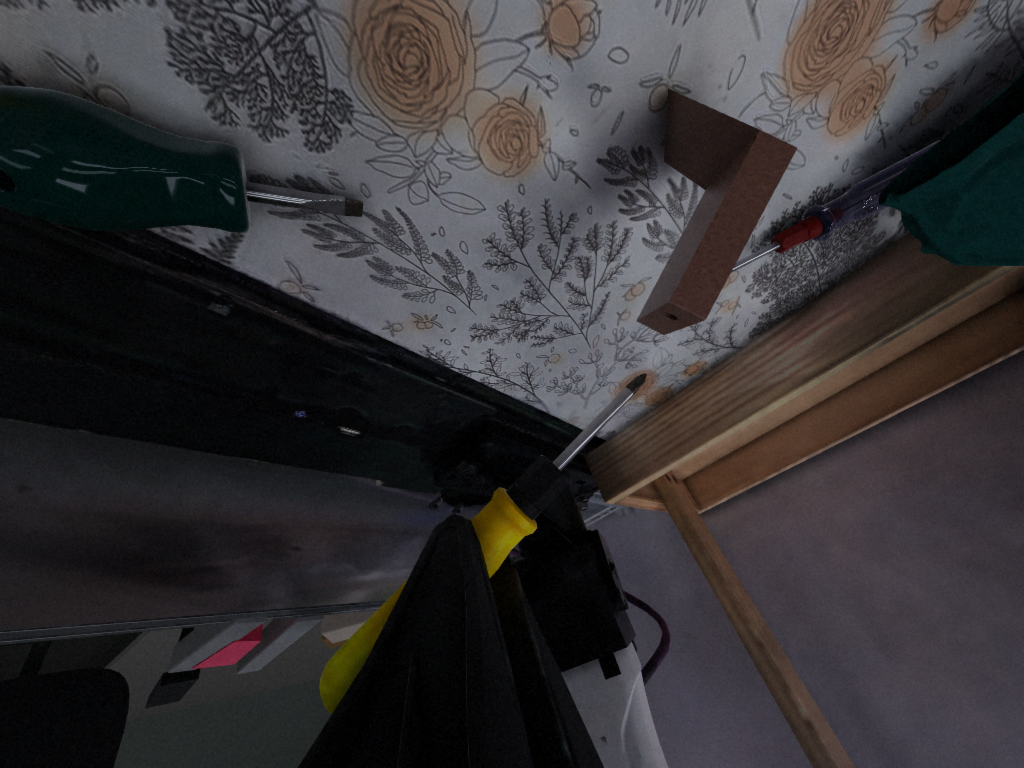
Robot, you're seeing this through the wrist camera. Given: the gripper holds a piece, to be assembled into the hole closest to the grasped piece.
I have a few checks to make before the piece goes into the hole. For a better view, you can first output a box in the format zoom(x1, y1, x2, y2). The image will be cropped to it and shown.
zoom(530, 280, 710, 460)
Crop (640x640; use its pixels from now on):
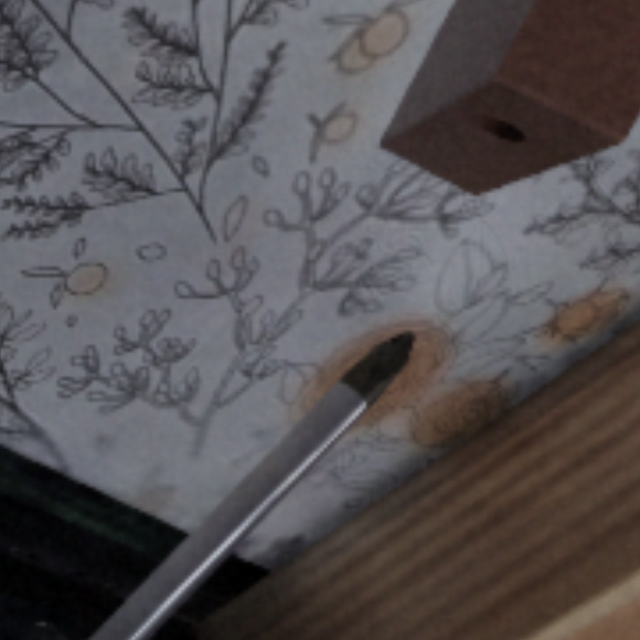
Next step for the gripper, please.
Tilt the piece's tail end 15 degrees right and 13 degrees to the far side, pivoting on its leading end. Move the piece 1.7 mm left and 2.1 mm to the near side. Then slide it straight in.
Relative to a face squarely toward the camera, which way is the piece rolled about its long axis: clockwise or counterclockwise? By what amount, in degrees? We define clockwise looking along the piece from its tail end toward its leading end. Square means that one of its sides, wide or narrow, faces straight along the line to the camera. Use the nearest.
Can't tell exactly from this view: somewhere between 36 degrees clockwise and 4 degrees counterclockwise. I'd look again from closer, or from another side.
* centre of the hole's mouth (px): [500, 129]
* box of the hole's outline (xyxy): [475, 116, 525, 141]
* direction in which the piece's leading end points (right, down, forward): [0.71, -0.70, 0.11]
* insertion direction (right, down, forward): [0.46, -0.89, -0.02]
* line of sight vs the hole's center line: 72 degrees
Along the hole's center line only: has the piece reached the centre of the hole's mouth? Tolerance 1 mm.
no
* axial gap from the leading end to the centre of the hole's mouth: 21.6 mm
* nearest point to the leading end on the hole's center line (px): [396, 324]
